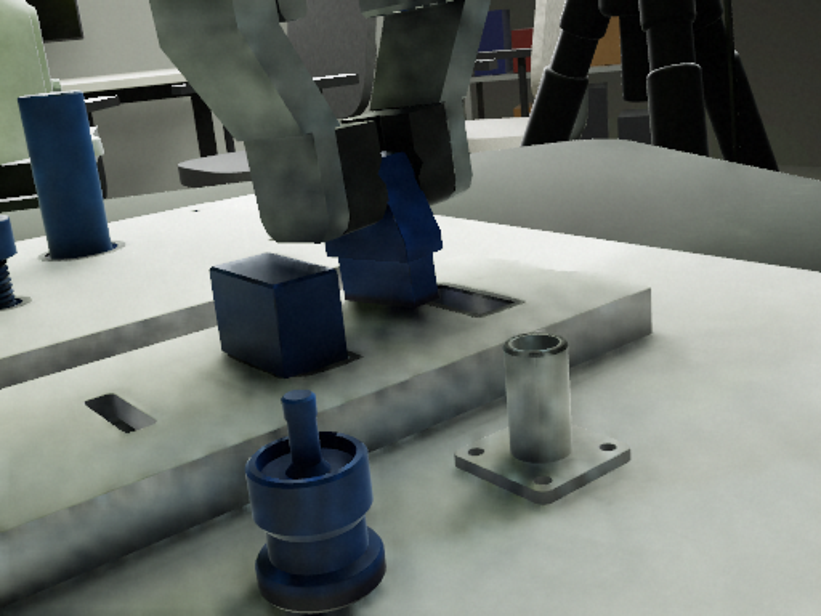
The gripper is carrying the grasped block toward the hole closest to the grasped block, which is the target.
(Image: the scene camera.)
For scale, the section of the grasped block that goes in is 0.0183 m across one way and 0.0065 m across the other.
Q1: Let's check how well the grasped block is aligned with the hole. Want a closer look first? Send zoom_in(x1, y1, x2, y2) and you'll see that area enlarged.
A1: zoom_in(240, 80, 640, 480)
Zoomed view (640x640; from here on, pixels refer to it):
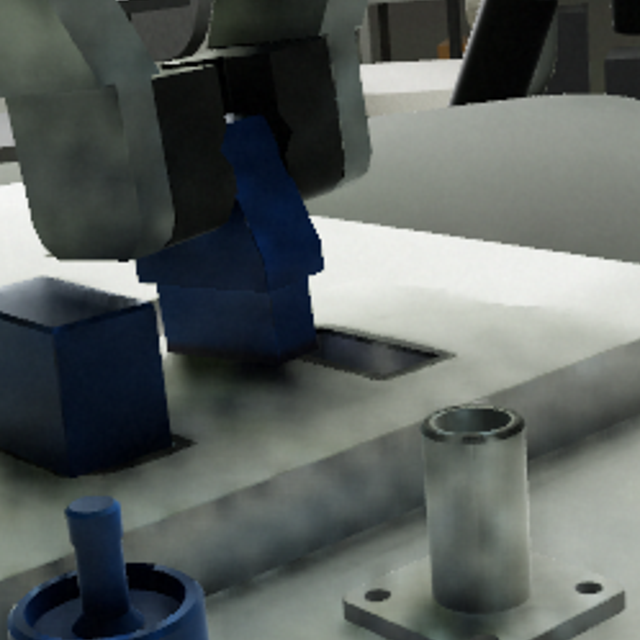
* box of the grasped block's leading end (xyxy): [167, 337, 319, 365]
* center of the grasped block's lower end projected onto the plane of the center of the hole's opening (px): [242, 358]
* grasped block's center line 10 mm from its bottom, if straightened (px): [232, 266]
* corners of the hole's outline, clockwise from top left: [264, 344], [321, 326], [442, 355], [383, 375]

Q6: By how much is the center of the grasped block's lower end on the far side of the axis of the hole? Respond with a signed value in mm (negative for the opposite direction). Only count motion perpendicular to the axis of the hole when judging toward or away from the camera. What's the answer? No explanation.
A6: +0.4

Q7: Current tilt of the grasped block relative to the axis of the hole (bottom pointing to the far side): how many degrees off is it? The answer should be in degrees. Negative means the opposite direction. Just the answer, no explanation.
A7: -1

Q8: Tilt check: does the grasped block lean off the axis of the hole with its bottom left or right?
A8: right

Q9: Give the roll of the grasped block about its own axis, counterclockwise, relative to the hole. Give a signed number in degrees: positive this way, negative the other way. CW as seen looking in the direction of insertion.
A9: +9

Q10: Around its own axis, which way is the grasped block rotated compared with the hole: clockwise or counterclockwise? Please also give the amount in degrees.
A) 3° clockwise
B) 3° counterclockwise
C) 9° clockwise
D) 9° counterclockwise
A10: D
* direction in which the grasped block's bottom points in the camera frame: [0.15, 0.95, 0.27]
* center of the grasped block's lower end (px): [241, 350]
